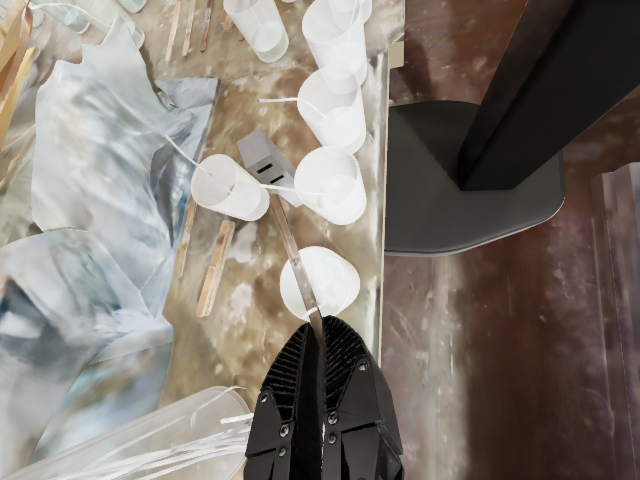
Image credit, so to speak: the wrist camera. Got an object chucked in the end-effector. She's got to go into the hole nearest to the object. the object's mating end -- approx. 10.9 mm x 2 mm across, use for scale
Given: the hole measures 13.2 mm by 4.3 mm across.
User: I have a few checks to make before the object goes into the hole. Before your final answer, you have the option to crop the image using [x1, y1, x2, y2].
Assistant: [220, 140, 320, 240]
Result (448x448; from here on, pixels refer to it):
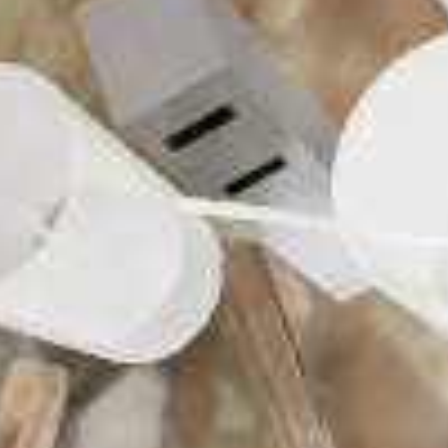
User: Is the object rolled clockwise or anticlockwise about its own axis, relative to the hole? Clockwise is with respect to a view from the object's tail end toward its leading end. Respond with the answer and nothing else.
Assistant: anticlockwise
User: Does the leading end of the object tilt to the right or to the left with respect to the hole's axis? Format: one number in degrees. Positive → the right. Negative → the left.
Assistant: 1
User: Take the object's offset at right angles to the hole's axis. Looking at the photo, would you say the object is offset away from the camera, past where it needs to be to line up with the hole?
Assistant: Yes
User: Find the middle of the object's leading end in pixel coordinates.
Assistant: (233, 242)
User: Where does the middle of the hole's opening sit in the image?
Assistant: (200, 128)
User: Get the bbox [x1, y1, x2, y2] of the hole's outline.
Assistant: [164, 105, 236, 150]
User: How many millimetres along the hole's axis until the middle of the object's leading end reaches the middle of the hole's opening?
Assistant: 23.2 mm
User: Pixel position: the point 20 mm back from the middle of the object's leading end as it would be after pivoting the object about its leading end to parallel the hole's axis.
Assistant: (269, 338)
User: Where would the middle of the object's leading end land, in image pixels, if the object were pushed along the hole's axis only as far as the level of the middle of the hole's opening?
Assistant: (194, 138)
